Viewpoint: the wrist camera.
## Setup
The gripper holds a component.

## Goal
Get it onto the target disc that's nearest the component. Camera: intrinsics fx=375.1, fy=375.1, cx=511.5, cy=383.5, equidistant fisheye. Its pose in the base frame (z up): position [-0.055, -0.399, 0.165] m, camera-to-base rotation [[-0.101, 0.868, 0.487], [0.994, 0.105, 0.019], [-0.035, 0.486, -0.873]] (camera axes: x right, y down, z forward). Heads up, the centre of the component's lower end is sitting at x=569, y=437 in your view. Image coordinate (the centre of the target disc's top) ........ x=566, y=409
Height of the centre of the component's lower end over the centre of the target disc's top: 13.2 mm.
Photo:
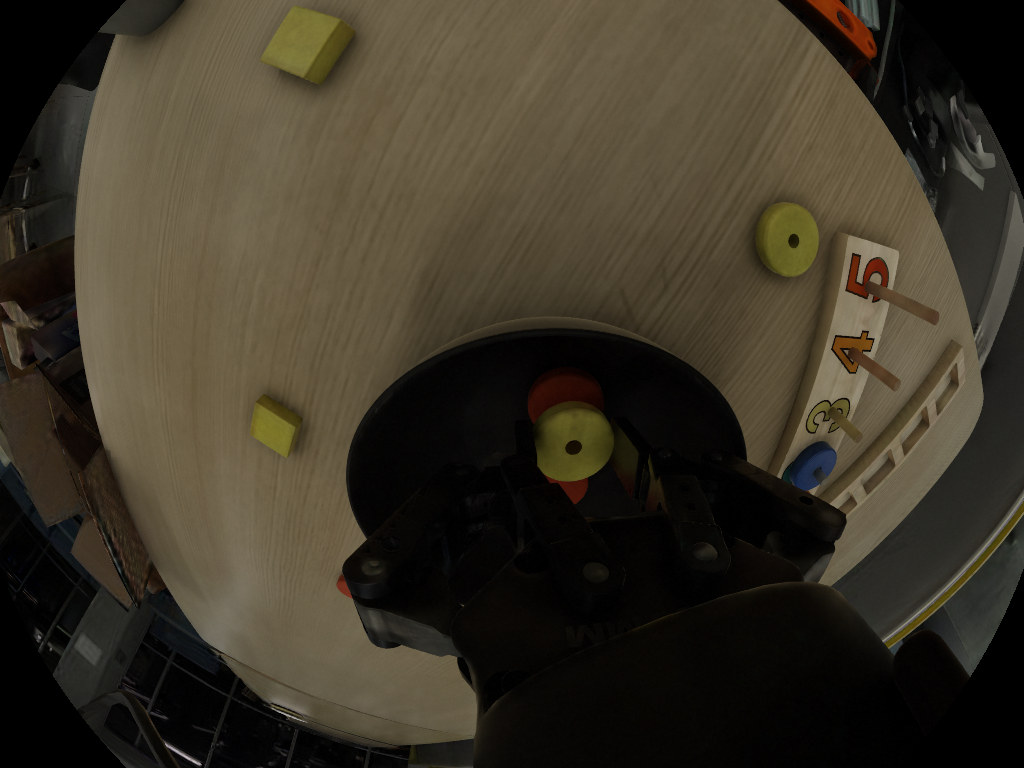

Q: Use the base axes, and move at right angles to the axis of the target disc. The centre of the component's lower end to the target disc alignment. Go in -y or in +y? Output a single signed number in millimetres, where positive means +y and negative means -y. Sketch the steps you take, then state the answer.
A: Move right ≈ 0.7 mm, along [-0.31, 0.95, 0.00]
Move away from the camera ≈ -6.7 mm, along [0.95, 0.31, 0.00]
y: 0.7 × 0.95 + -6.7 × 0.31 = -1.4 mm
So: -1.4

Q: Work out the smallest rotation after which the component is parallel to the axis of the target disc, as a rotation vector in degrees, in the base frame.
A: [4, 9, 0]

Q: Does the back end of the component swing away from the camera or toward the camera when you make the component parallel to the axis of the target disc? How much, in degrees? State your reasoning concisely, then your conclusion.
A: Leading end at x=569, y=437
10 mm back along its center line: x=574, y=448
If it were straight, that would be at x=571, y=450
The difference has a component of 2.2 px toward the camera
At about 1.75 px/mm, that's 2.2 / 1.75 = 1.3 mm
Its back end leans asin(1.3 / 10) = 7° that way, so its leading end points away from the camera
So: 7° away

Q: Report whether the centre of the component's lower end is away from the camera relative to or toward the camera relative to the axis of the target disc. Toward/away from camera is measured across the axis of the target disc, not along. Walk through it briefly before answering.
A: Leading end at x=569, y=437, target disc at x=566, y=409
Gap along the axis ≈ 13.2 mm
Pushed straight on, it lands at x=567, y=420
Its miss has a component of 11.4 px away from the camera
Scale that way ≈ 1.71 px/mm
Offset = 11.4 / 1.71 = 6.7 mm
So: Away

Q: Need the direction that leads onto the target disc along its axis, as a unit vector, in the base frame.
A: [0.00, 0.00, -1.00]

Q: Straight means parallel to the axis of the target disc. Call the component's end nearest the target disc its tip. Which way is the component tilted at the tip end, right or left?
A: Left

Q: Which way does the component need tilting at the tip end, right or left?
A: Right
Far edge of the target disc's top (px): x=571, y=438
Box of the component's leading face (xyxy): [529, 399, 608, 470]
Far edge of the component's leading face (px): x=575, y=469
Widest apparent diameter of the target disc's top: 75 px
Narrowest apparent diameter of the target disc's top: 62 px
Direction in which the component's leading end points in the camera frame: [-0.04, -0.35, 0.93]
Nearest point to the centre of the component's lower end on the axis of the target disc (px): x=569, y=425
